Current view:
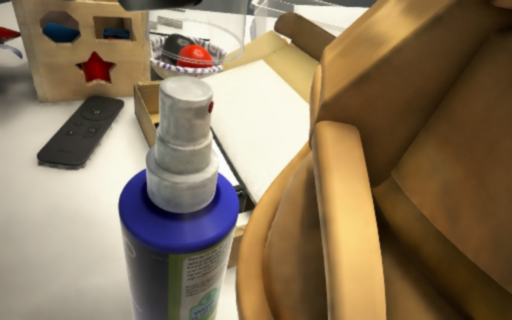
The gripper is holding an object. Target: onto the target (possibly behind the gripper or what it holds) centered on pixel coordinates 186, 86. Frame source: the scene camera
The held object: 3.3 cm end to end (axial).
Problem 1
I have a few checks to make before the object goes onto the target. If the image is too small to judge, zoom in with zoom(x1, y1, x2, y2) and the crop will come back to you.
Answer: zoom(90, 0, 300, 210)
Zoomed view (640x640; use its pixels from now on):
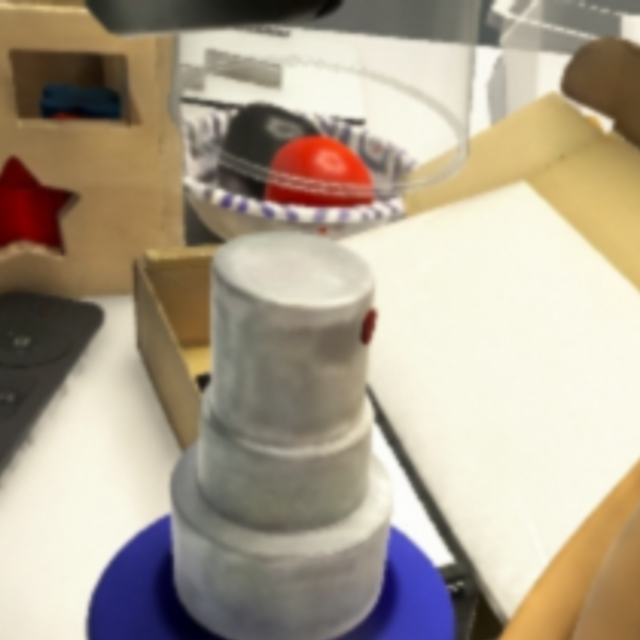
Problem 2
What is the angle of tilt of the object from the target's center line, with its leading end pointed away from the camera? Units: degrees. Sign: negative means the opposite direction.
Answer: 5
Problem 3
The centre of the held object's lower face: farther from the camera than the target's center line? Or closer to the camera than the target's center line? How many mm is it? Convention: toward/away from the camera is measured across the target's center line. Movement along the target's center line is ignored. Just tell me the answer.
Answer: 5.0 mm closer
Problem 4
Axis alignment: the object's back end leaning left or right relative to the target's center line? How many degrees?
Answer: 1° right
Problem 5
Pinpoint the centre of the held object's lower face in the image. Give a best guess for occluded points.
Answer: (323, 124)
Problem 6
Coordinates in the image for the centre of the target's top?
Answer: (295, 265)
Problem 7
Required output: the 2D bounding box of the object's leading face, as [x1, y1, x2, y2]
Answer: [168, 63, 468, 198]
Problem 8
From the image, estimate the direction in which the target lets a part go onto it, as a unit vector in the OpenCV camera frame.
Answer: [-0.19, 0.77, 0.61]
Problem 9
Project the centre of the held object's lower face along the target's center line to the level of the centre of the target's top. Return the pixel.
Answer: (313, 288)
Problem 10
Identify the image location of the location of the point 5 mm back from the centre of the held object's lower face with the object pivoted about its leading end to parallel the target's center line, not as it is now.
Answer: (327, 69)
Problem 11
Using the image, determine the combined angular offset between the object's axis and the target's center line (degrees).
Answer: 5
